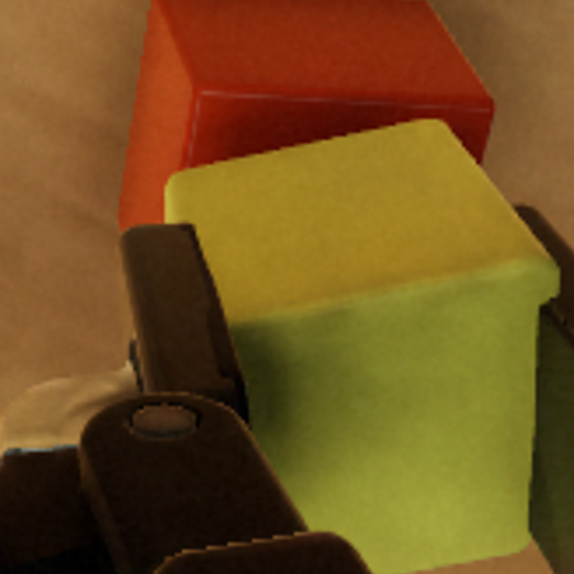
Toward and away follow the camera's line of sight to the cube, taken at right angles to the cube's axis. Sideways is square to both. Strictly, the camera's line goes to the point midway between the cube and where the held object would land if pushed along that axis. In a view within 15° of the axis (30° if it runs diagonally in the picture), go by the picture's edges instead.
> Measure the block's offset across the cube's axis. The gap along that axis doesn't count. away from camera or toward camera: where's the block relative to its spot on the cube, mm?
toward camera, 2.8 mm

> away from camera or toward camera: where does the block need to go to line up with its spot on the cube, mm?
away from camera, 2.8 mm

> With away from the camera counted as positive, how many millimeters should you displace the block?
2.8 mm

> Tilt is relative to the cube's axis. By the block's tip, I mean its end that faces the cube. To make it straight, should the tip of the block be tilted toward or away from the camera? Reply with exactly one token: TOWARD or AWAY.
TOWARD

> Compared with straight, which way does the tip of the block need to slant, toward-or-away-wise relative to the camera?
Toward the camera

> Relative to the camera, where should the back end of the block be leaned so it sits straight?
Away from the camera

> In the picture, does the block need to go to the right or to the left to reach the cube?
It needs to go to the right.
